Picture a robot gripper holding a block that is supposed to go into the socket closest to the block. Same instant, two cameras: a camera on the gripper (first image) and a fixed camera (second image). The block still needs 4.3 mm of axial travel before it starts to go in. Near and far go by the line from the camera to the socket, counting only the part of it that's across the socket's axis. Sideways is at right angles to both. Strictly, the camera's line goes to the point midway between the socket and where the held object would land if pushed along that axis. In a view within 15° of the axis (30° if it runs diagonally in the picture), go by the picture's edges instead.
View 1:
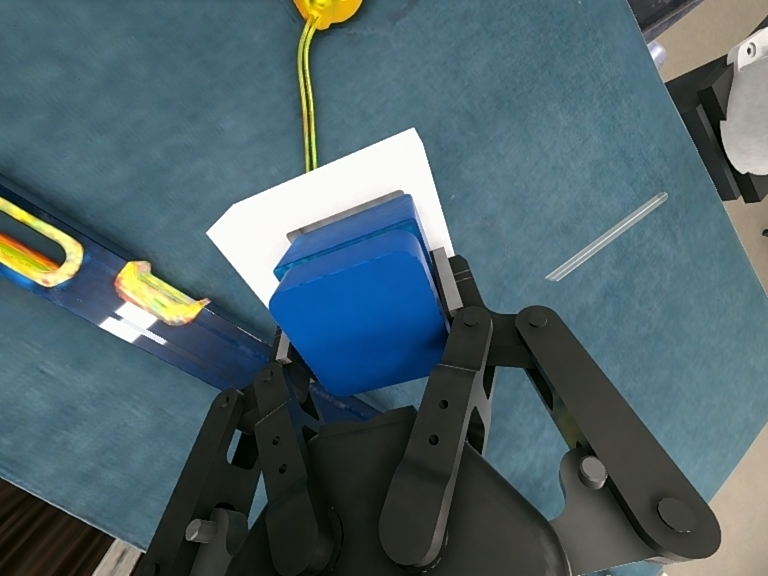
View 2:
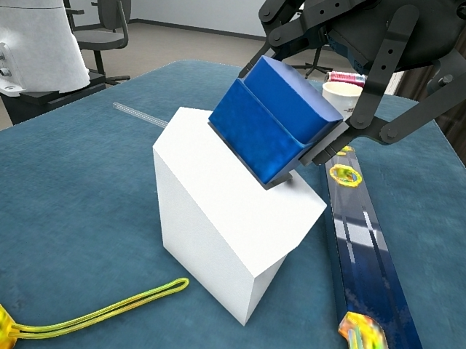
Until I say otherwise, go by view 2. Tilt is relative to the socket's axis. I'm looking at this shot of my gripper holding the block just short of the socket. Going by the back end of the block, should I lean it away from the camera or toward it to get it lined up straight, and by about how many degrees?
Away from the camera, 6°

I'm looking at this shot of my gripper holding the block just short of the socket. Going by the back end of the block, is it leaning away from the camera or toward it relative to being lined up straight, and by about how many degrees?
Toward the camera, 6°

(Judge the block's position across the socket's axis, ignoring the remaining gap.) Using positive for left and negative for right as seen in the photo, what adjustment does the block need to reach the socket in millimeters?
-2.9 mm

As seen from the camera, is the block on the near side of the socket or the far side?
far

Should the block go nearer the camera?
Yes

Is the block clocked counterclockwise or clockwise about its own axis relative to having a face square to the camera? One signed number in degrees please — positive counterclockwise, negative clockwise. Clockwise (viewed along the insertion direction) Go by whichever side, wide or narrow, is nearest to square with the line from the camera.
-15
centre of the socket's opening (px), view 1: (366,263)
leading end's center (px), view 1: (374,269)
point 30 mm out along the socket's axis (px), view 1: (365,297)
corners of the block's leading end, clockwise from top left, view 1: (293,237), (410,192), (447,297), (346,327)
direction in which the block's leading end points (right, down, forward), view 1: [0.03, -0.53, 0.85]
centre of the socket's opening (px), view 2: (254,152)
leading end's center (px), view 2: (255,144)
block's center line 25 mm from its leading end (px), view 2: (277,121)
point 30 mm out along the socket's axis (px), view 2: (281,123)
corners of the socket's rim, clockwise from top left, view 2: (206,122), (245,124), (293,177), (265,191)
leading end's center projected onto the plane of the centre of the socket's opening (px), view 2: (252,148)
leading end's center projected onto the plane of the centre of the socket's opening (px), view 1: (374,264)

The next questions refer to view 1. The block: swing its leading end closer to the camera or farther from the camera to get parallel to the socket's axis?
closer

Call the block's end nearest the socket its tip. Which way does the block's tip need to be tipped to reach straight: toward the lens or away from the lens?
Toward the lens, by 5°.

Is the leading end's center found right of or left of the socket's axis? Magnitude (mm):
4.3 mm right

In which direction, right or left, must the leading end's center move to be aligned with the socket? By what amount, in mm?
4.3 mm left
